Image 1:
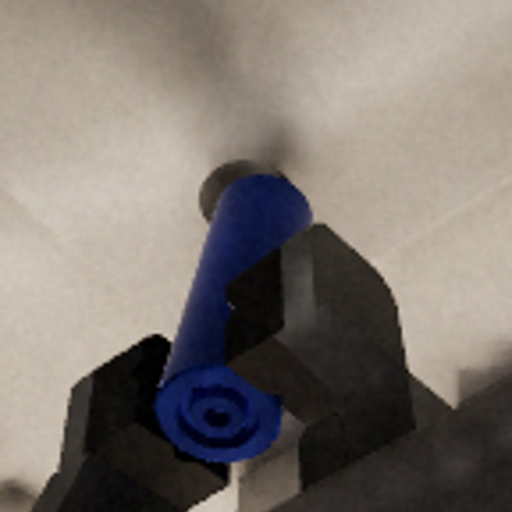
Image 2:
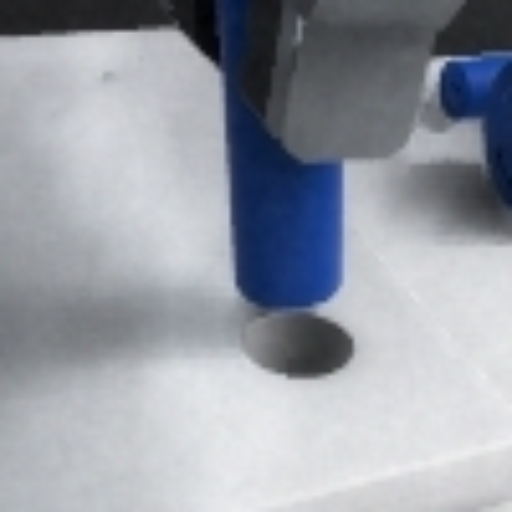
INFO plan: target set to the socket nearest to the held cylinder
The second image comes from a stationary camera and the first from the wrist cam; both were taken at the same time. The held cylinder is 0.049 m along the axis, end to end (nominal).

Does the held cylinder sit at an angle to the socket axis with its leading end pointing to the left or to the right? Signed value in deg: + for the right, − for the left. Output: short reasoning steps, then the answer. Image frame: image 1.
Leading end at (264, 216)
30 mm back along its center line: (238, 325)
If it were straight, that would be at (252, 339)
The difference has a component of 15.1 px to the left
At about 7.11 px/mm, that's 15.1 / 7.11 = 2.1 mm
Its tail end leans asin(2.1 / 30) = 4° that way, so its leading end points to the right
So: 4

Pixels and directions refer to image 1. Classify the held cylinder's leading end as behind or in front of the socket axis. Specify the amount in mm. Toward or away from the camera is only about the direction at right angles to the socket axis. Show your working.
Image 1: leading end at (264, 216), socket at (247, 202)
Image 2: leading end at (288, 280), socket at (298, 343)
Let g be the gap along the axis, d the offset away from image 1's camera, and s the offset to the right in image 1
s ≈ 3.0 mm
In image 1 it looks 1.9 mm out along the axis: 0.57 g + 0.82 d - 0.01 s = 1.9
In image 2 it looks 9.2 mm out along the axis: 0.81 g - 0.2 d + 0.55 s = 9.2
Solving: g = 8.5 mm, d = -3.5 mm
So: in front, 3.5 mm

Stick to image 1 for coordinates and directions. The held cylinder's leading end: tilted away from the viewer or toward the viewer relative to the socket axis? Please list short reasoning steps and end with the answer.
Leading end at (264, 216)
30 mm back along its center line: (238, 325)
If it were straight, that would be at (252, 339)
The difference has a component of 11.1 px toward the viewer
At about 5.33 px/mm, that's 11.1 / 5.33 = 2.1 mm
Its tail end leans asin(2.1 / 30) = 4° that way, so its leading end points away from the viewer
So: away

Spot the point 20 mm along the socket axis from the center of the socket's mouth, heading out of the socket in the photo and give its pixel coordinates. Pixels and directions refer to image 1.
(238, 274)

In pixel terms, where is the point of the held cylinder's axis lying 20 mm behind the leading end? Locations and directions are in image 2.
(285, 164)

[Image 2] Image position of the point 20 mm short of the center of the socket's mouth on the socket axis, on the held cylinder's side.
(308, 230)

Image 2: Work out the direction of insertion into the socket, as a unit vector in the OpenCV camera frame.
[-0.17, 0.80, 0.58]

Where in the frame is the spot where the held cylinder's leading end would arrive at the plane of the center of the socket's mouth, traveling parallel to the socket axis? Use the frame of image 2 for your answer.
(284, 326)

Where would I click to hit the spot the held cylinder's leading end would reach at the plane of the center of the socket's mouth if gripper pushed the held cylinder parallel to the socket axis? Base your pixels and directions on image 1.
(266, 187)

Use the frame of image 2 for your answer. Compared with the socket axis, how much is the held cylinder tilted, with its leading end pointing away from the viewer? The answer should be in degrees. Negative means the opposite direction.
2

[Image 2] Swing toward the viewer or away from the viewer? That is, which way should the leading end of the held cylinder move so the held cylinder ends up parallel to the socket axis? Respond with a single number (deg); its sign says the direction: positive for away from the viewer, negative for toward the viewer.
-2
